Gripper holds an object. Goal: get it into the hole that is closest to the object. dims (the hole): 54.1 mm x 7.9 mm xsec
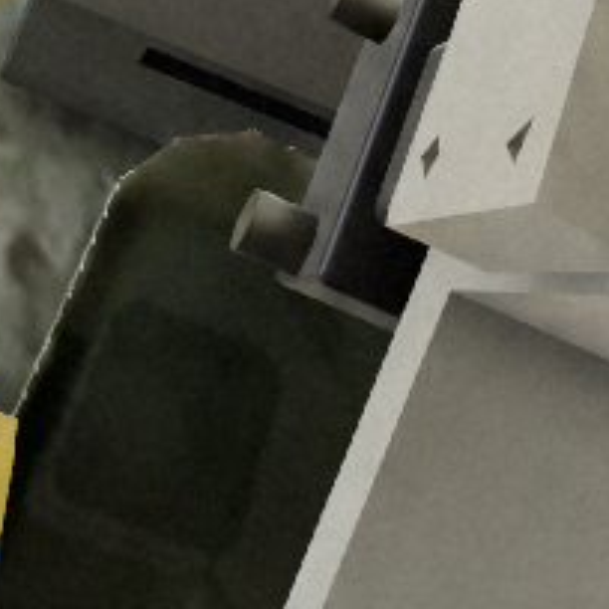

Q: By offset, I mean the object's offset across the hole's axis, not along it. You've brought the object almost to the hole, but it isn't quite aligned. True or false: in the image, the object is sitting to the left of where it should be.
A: False
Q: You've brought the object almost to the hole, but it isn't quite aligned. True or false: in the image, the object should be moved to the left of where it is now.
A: True
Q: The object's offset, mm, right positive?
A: 5.4 mm
